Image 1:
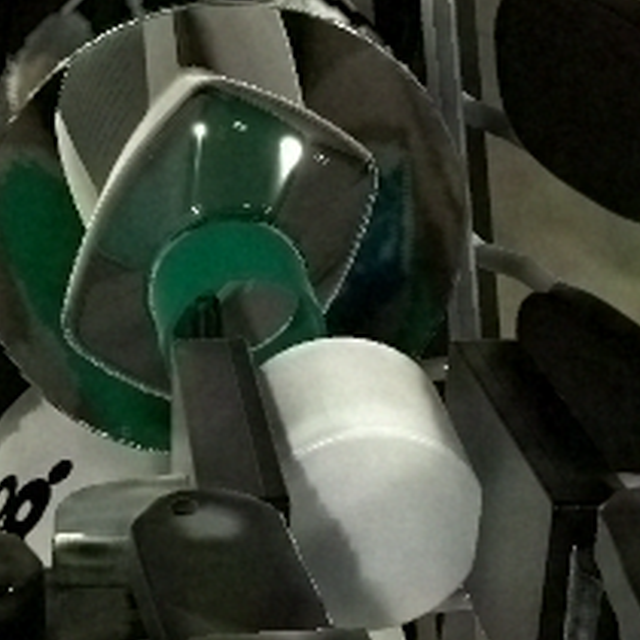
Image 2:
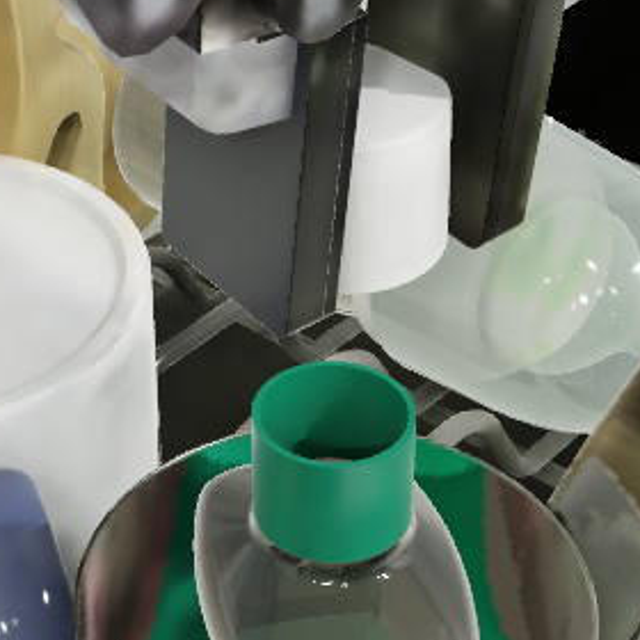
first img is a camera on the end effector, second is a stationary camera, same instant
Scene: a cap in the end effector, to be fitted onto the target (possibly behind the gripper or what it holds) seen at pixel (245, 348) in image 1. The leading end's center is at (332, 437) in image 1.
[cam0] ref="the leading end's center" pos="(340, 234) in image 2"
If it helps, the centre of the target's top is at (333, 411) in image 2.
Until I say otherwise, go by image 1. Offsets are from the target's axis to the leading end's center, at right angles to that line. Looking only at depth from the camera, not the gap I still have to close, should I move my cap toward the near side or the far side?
Toward the far side.

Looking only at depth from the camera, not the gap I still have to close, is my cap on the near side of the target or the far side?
It's on the near side.

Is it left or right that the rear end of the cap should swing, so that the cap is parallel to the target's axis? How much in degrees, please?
0 degrees

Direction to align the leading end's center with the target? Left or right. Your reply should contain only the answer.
Left

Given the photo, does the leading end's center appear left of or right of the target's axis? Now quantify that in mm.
Right, 6.3 mm

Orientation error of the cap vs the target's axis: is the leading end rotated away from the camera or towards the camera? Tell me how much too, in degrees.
Towards, 1 degree
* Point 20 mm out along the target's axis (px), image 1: (268, 430)
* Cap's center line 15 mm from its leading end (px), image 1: (359, 518)
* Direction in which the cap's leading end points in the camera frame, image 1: [-0.05, -0.44, 0.89]
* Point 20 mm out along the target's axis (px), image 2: (336, 279)
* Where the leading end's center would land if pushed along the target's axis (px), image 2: (335, 452)
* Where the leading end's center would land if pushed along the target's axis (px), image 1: (287, 305)
